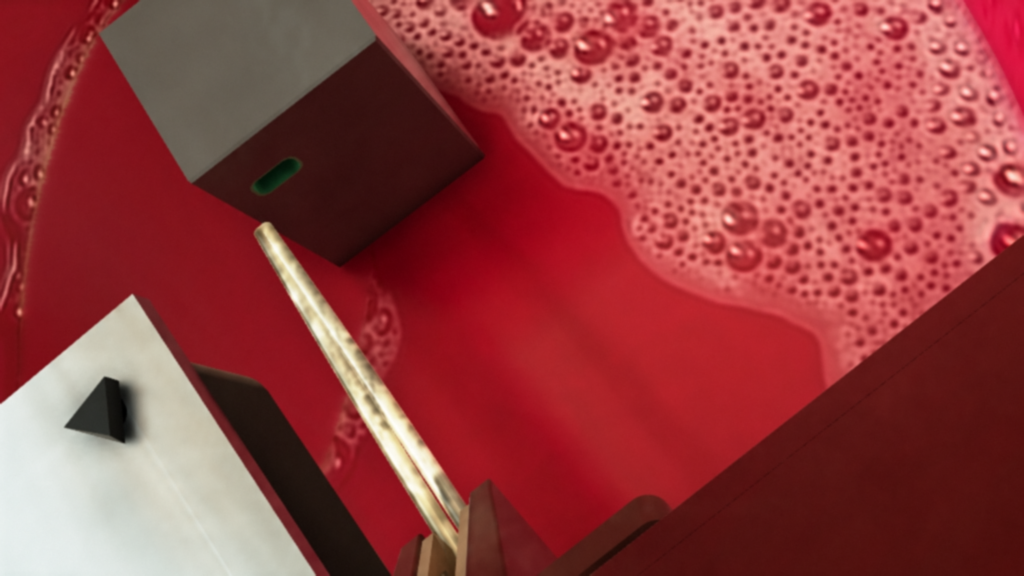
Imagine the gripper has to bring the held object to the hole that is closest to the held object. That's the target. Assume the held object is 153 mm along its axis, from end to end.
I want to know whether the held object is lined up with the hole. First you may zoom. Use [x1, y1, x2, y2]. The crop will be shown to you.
[120, 80, 410, 370]
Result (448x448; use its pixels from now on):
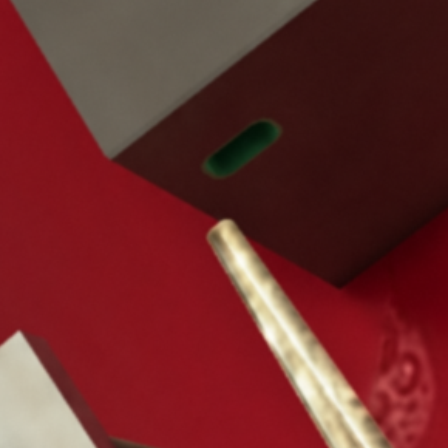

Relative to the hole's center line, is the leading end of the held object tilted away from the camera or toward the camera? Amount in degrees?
Away, 6.8°

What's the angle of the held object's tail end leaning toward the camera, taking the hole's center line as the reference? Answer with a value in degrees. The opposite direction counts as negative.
6.8

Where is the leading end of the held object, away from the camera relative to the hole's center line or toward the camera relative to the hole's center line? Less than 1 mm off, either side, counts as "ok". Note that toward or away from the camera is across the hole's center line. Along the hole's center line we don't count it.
Toward

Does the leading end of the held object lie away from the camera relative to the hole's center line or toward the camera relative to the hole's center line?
Toward

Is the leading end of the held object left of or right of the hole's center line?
Left

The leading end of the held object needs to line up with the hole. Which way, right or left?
Right

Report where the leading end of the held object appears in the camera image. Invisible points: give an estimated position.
(218, 227)

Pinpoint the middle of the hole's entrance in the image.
(242, 148)

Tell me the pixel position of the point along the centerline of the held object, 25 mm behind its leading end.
(337, 411)

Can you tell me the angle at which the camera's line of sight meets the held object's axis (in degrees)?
55.5°

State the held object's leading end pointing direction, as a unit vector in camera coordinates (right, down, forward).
[-0.54, -0.72, 0.43]

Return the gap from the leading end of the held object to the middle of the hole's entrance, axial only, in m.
0.0080 m

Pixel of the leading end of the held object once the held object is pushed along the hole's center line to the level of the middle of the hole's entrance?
(181, 167)

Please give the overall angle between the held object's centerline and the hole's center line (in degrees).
6.9°
